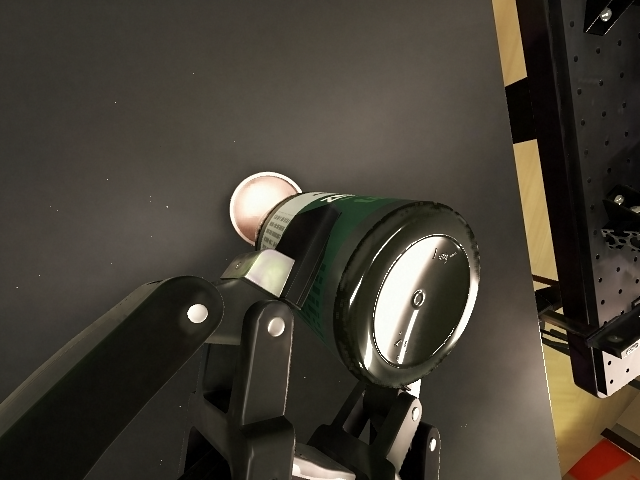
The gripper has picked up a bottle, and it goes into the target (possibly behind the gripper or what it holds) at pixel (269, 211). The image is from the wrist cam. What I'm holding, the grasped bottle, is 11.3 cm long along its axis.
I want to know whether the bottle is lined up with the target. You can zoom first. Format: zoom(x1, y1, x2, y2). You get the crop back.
zoom(170, 80, 470, 380)
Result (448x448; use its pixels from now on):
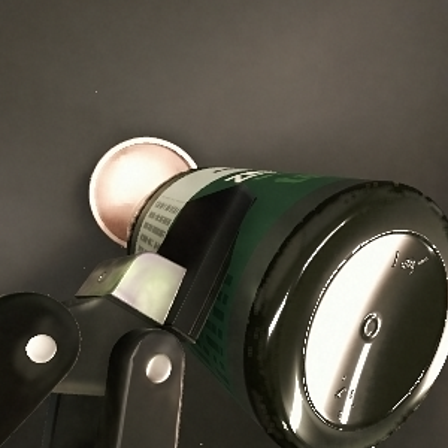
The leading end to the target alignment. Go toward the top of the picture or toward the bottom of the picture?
up
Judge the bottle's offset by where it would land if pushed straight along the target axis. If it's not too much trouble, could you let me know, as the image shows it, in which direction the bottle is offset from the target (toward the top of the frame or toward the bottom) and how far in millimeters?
Toward the bottom of the frame, 18 mm
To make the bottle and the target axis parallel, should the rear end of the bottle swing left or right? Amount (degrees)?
15 degrees left
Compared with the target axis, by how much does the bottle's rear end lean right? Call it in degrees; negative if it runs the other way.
15
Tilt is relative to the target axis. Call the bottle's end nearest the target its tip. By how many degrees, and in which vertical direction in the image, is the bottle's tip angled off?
4° up
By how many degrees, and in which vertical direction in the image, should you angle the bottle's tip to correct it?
4° down
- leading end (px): [177, 234]
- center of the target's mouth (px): [149, 195]
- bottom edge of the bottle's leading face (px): [177, 284]
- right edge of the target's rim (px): [200, 195]
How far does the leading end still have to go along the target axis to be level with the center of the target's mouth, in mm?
Hard to tell when looking along the axis: probably 1 to 20 mm. A look from the side would help.
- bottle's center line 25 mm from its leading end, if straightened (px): [186, 242]
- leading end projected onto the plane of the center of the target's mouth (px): [175, 232]
